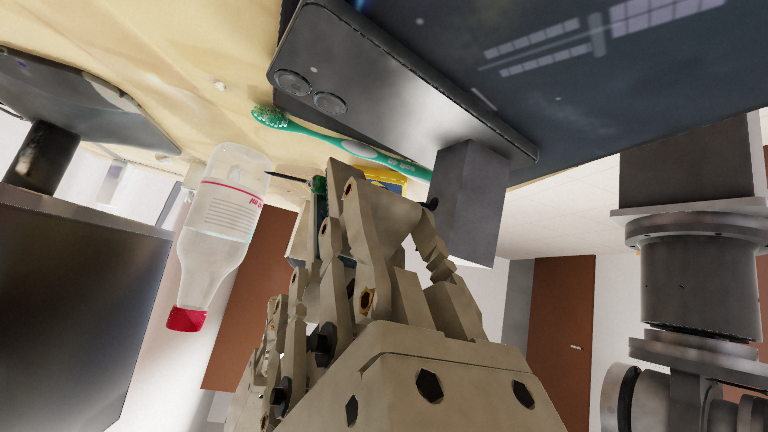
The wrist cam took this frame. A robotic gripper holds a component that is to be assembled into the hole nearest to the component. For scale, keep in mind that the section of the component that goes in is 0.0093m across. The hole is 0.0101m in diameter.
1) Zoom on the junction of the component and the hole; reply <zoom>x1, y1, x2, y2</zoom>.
<zoom>380, 150, 480, 250</zoom>
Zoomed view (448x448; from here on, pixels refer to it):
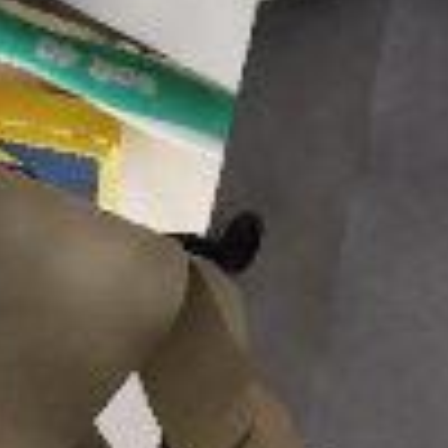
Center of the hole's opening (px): [239, 242]
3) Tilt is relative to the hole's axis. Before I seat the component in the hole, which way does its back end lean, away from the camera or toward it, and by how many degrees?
Toward the camera, by 12.9 degrees.
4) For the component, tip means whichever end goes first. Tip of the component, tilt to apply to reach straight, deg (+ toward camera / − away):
12.9°
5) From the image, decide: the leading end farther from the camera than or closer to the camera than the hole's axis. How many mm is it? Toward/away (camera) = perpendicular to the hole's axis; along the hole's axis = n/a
Farther, 2.6 mm
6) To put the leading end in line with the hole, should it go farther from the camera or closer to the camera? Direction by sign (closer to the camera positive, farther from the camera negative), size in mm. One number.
2.6
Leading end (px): [205, 266]
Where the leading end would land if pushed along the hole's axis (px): [217, 271]
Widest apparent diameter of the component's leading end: 60 px
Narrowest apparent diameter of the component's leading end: 44 px
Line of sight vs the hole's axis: 55.2 degrees
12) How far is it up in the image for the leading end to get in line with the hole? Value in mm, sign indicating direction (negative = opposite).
5.3
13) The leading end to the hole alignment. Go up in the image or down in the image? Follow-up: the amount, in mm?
Up, 5.3 mm
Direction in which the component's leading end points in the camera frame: [0.76, 0.14, 0.63]
